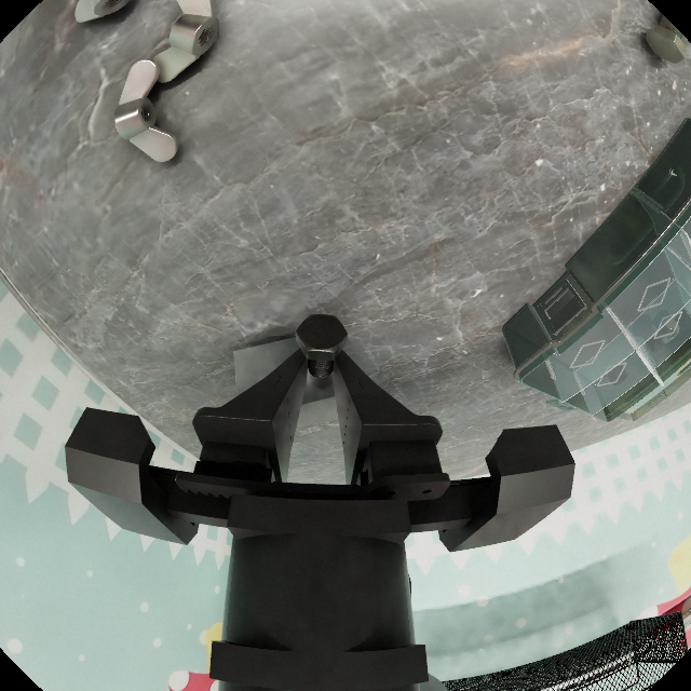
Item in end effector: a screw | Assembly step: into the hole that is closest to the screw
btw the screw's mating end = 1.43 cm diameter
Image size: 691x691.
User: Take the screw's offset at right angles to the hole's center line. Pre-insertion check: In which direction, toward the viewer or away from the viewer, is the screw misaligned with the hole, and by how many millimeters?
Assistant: Toward the viewer, 8 mm
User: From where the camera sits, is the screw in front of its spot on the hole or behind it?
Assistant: in front
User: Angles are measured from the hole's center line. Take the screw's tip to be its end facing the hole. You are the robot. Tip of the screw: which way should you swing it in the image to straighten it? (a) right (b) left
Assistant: a
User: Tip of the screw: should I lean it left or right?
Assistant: Right.
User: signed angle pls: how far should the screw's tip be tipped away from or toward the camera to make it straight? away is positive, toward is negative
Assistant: -7.6°
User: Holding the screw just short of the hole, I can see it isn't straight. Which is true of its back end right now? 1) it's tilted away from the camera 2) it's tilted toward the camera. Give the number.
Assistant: 2
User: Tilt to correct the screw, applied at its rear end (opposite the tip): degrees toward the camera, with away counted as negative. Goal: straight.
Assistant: -7.6°
